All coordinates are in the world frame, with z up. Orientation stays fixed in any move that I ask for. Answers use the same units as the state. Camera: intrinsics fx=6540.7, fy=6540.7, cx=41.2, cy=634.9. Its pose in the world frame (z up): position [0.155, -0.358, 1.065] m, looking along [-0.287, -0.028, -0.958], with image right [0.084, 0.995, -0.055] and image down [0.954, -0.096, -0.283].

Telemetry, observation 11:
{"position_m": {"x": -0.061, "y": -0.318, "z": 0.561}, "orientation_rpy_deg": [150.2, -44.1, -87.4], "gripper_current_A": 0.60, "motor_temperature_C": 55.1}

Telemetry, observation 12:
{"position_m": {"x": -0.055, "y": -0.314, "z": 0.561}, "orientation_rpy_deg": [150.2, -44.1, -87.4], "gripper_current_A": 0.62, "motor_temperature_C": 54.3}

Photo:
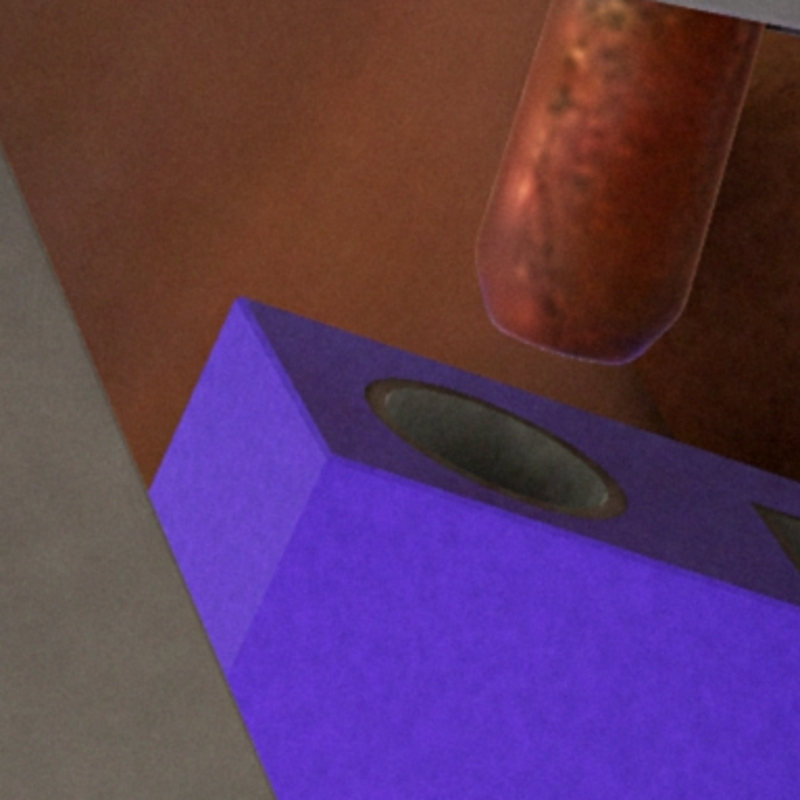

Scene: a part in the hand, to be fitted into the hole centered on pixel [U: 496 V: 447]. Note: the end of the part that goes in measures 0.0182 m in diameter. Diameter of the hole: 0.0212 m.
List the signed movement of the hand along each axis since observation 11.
{"x": 0.006, "y": 0.004, "z": 0.000}
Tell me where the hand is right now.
{"x": -0.055, "y": -0.314, "z": 0.561}
